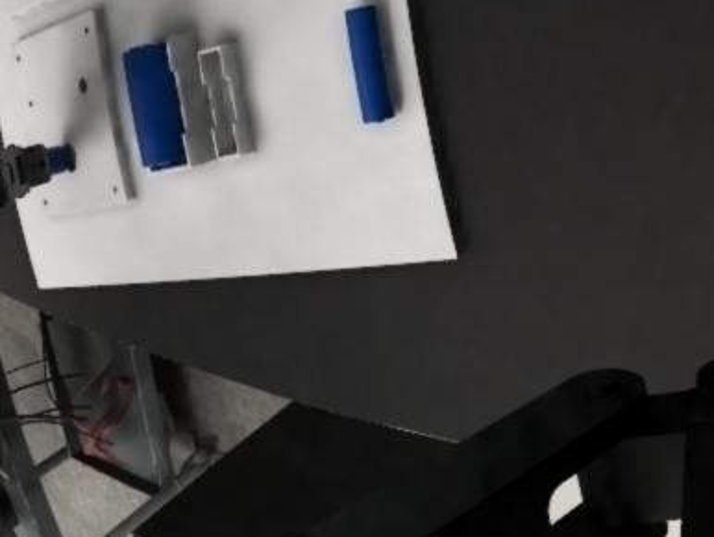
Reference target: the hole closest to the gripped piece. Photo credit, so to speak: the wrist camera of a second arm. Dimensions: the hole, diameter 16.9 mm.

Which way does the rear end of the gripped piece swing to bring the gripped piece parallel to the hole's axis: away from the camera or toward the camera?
away

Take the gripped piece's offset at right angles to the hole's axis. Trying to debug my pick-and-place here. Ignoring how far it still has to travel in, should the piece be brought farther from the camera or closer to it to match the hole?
Closer

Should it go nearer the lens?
Yes
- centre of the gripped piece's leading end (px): [60, 159]
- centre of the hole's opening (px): [69, 157]
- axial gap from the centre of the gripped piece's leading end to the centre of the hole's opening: 2.9 mm
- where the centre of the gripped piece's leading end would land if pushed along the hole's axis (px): [63, 158]
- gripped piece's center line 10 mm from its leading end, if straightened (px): [48, 162]
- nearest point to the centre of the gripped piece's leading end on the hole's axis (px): [65, 158]
